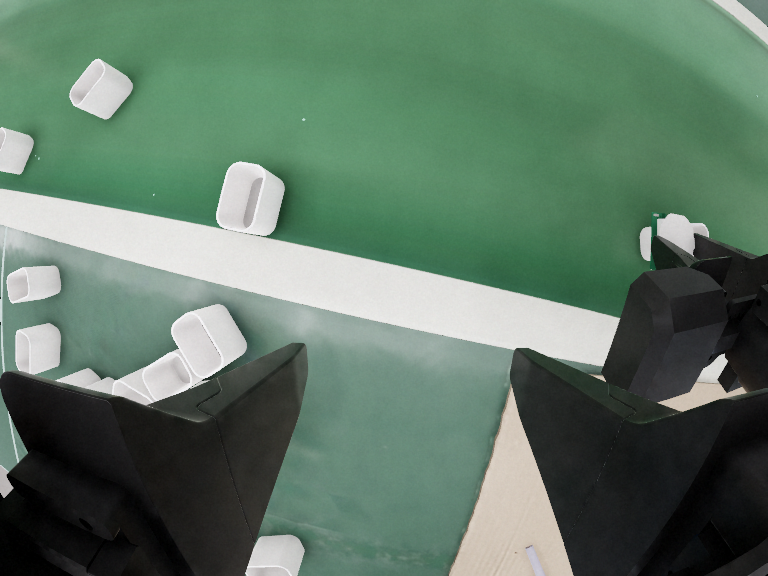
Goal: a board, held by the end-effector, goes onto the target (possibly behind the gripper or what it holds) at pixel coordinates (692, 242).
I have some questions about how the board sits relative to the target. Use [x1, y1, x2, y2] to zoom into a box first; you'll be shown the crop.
[578, 160, 768, 350]
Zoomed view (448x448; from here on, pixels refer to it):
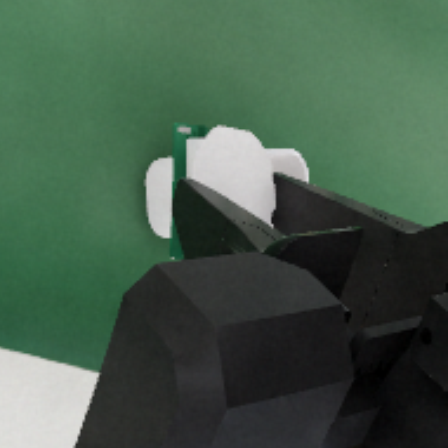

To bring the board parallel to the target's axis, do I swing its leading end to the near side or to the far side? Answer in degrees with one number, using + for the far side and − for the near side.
1

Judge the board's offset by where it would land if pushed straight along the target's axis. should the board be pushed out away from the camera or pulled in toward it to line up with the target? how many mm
pushed out away from the camera, 28.5 mm

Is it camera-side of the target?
Yes.

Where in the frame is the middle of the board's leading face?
[215, 195]

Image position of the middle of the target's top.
[269, 194]

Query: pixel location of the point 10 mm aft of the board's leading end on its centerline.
[236, 194]

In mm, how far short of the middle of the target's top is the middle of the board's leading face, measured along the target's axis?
3.6 mm

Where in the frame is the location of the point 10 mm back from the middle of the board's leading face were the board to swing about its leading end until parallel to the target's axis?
[236, 194]

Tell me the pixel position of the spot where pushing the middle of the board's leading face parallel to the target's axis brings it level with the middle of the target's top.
[207, 195]

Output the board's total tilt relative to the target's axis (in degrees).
1 degree
